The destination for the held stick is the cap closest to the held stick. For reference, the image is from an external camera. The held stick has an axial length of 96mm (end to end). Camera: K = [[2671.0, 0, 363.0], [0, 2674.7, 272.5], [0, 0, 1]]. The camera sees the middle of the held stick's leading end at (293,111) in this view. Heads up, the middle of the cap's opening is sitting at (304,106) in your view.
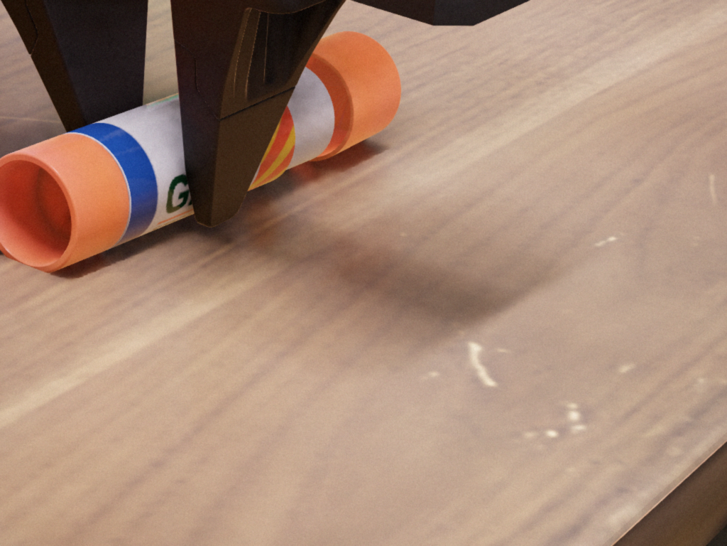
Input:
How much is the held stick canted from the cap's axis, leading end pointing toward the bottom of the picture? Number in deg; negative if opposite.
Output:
2

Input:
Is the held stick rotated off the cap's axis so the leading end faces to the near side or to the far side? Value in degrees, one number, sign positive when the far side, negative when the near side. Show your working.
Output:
If it were straight, the held stick would be seen about 35° from end-on
It's seen about 39° from end-on
Its back end leans 39 - 35 = 4° to the far side, so its leading end points to the near side
Final answer: -4
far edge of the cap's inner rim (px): (265,124)
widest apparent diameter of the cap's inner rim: 105 px
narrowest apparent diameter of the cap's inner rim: 86 px
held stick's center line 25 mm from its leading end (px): (230,135)
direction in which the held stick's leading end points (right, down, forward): [0.56, -0.27, 0.78]
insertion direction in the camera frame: [0.49, -0.28, 0.82]

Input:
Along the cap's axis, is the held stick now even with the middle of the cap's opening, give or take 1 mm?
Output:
no
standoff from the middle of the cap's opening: 4.8 mm
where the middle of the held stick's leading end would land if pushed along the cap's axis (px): (303,106)
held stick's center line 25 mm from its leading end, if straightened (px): (237,136)
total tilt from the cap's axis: 5°
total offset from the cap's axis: 0.5 mm
